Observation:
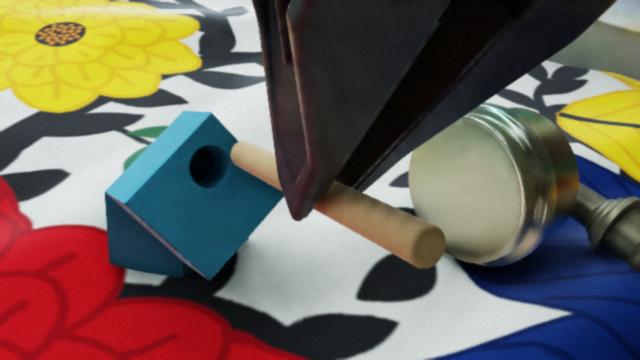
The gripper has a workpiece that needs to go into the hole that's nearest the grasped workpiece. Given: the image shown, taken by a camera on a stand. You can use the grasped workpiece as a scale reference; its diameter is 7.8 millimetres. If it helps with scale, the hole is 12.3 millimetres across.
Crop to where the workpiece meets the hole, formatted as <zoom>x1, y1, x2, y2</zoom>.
<zoom>150, 90, 310, 250</zoom>
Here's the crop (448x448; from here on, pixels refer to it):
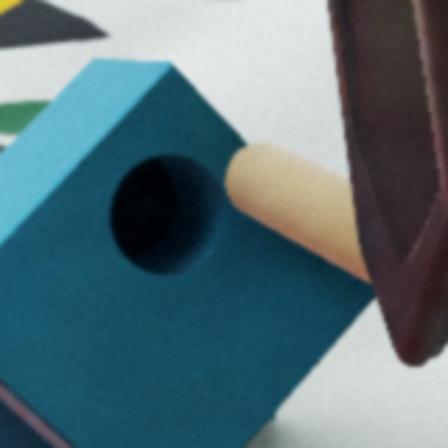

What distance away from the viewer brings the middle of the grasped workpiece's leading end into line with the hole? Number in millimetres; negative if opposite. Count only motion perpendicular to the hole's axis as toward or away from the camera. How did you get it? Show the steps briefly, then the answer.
Leading end at (259, 178), hole at (169, 215)
Gap along the axis ≈ 1.9 mm
Pushed straight in, it lands at (252, 176)
Its miss has a component of 72.9 px away from the viewer
Scale that way ≈ 9.17 px/mm
Offset = 72.9 / 9.17 = 7.9 mm
Final answer: -7.9

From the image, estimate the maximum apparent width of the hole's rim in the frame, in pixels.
122

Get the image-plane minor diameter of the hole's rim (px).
115

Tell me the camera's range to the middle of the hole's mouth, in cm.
18.6 cm

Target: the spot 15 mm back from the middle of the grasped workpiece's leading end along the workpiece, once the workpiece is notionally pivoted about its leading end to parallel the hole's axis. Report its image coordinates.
(319, 189)
